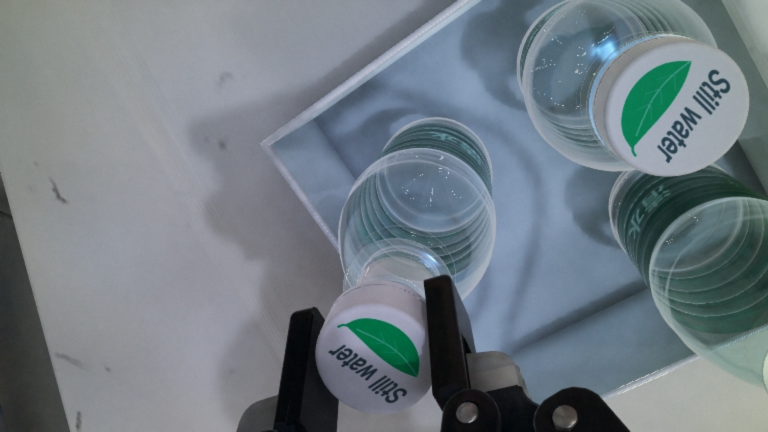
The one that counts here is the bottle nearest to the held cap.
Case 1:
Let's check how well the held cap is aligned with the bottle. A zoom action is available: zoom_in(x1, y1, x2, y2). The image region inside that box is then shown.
zoom_in(290, 242, 480, 432)
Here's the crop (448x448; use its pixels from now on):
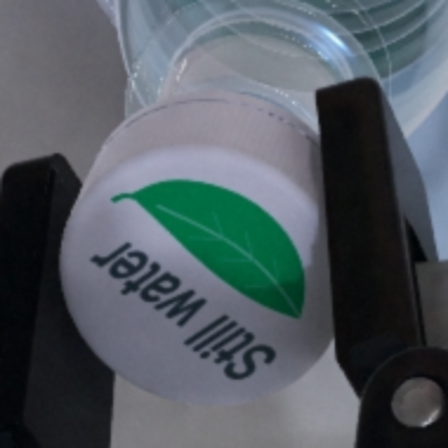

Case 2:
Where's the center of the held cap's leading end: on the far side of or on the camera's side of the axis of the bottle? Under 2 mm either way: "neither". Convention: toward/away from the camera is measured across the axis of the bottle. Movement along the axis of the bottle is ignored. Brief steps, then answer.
Leading end at (219, 218), bottle at (236, 174)
Gap along the axis ≈ 4.4 mm
Pushed straight on, it lands at (225, 200)
Its miss has a component of 28.4 px away from the camera
Scale that way ≈ 7.26 px/mm
Offset = 28.4 / 7.26 = 3.9 mm
=> far side

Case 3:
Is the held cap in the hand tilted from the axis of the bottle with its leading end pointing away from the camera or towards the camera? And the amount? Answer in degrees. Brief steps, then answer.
If it were straight, the held cap would be seen about 31° from end-on
It's seen about 28° from end-on
Its back end leans 31 - 28 = 3° towards the camera, so its leading end points away from the camera
=> 3 degrees away
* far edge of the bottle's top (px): (209, 261)
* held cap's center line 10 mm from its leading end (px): (207, 259)
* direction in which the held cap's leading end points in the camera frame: [0.14, -0.26, 0.96]
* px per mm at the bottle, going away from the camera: 7.3
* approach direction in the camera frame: [0.16, -0.31, 0.94]
